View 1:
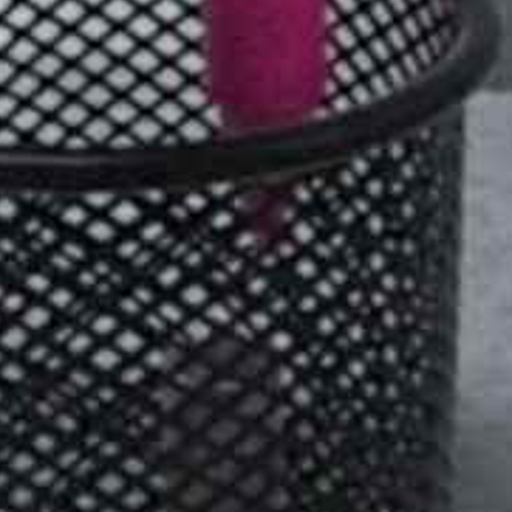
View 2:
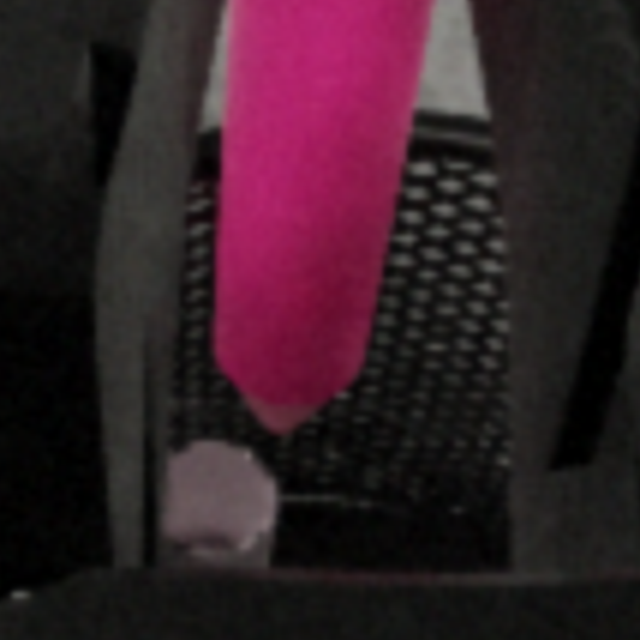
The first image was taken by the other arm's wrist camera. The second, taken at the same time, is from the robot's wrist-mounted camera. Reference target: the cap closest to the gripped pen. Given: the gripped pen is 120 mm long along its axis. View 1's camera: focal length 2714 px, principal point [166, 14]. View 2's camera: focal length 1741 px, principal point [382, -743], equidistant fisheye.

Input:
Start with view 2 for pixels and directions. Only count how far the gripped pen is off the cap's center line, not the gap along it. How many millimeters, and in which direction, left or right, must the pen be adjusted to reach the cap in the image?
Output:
6.9 mm, left

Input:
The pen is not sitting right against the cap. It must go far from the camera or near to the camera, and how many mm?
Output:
Near to the camera, by 3.9 mm.

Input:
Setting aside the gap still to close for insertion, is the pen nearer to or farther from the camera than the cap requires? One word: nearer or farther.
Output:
farther
